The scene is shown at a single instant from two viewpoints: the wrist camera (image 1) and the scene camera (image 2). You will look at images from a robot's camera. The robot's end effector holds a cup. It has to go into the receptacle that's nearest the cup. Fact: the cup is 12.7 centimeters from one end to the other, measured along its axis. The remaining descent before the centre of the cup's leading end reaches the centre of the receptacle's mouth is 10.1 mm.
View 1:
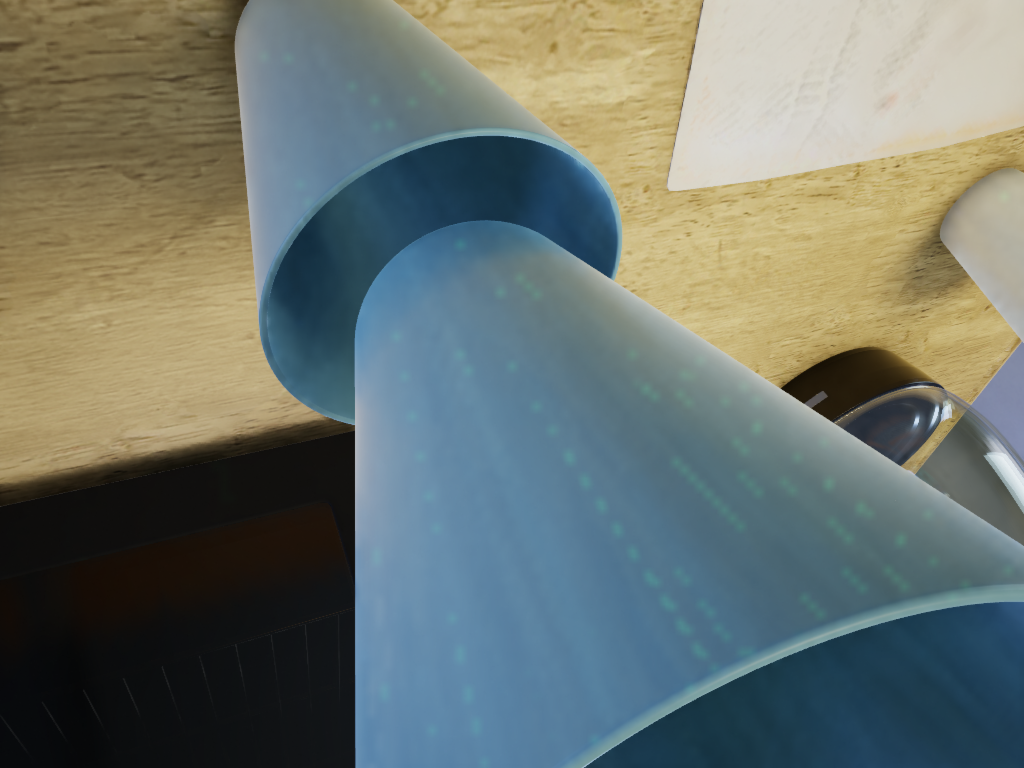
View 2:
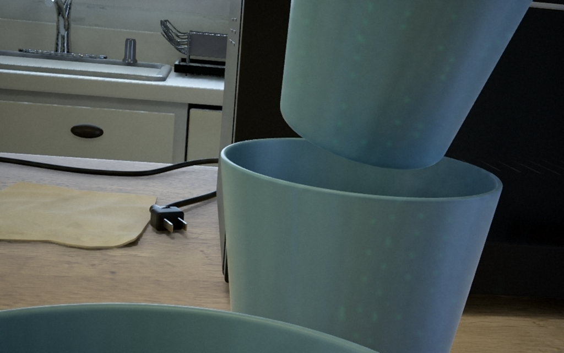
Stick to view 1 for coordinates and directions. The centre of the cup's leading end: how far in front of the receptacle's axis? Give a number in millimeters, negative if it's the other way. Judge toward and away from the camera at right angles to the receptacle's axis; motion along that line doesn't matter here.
-0.3

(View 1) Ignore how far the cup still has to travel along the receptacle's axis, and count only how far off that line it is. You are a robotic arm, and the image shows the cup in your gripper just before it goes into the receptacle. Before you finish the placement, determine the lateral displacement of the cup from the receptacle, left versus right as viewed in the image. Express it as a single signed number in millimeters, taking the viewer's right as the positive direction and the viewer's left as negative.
+0.7 mm

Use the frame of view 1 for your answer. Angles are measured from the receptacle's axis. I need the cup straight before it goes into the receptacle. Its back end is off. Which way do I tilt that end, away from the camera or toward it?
Away from the camera.
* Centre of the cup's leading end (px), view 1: (472, 328)
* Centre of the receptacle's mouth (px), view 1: (453, 300)
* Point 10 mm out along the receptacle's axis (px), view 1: (468, 329)
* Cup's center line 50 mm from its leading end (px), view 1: (544, 460)
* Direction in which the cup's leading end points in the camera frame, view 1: [-0.29, -0.52, 0.80]
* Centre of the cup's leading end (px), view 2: (360, 131)
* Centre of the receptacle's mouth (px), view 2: (359, 163)
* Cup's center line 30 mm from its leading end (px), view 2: (389, 40)
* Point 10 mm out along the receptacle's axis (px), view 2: (362, 132)
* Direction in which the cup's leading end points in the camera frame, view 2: [-0.24, 0.87, 0.44]
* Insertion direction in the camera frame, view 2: [-0.09, 0.97, 0.21]
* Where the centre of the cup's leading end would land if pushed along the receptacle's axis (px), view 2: (356, 163)
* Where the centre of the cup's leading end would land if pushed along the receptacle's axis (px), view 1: (456, 300)

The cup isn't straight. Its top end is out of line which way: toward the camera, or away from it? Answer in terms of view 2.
toward

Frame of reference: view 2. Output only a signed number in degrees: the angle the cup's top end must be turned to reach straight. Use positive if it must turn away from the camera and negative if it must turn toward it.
13
